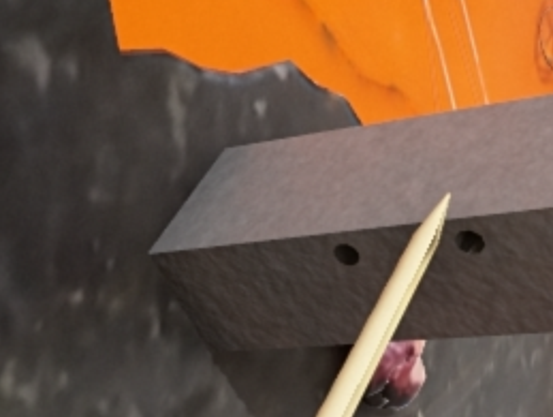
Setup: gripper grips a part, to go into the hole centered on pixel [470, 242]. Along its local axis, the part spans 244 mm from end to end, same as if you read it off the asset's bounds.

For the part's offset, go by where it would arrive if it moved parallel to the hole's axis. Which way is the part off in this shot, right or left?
It's off to the left.
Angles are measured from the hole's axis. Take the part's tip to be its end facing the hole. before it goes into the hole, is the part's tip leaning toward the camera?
no
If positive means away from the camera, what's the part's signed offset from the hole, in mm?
-9.8 mm
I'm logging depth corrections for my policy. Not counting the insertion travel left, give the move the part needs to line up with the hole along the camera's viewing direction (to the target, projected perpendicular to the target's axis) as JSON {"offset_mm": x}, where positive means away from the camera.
{"offset_mm": 9.8}
